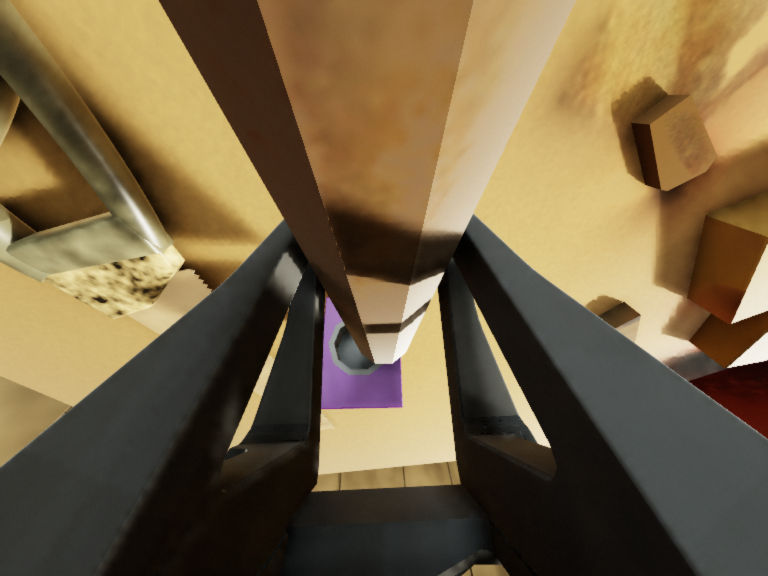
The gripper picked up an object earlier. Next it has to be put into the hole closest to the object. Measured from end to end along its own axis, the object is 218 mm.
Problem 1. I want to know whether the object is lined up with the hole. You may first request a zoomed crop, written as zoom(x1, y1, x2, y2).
zoom(280, 230, 460, 410)
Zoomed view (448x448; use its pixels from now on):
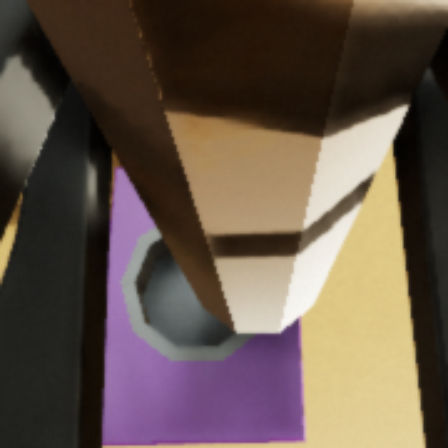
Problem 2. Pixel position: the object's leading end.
(257, 268)
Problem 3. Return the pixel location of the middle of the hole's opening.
(199, 282)
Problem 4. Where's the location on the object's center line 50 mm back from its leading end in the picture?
(255, 210)
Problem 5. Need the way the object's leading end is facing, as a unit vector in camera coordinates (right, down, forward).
[0.00, 0.42, 0.91]
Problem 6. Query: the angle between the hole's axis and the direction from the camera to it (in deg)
11°
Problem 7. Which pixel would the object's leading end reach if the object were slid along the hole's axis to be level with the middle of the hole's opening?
(253, 279)
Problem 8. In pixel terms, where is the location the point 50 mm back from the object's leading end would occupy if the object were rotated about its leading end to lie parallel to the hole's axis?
(275, 213)
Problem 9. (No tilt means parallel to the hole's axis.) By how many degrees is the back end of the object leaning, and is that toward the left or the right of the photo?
5°, toward the left.
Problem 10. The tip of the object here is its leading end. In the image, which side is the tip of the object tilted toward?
Right
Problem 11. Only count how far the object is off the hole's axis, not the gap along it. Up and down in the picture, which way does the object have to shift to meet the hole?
Down
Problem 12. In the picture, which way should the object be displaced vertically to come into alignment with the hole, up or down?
Down
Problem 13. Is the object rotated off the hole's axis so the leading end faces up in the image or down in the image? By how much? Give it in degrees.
0°
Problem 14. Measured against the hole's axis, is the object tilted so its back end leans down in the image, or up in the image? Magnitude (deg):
0°
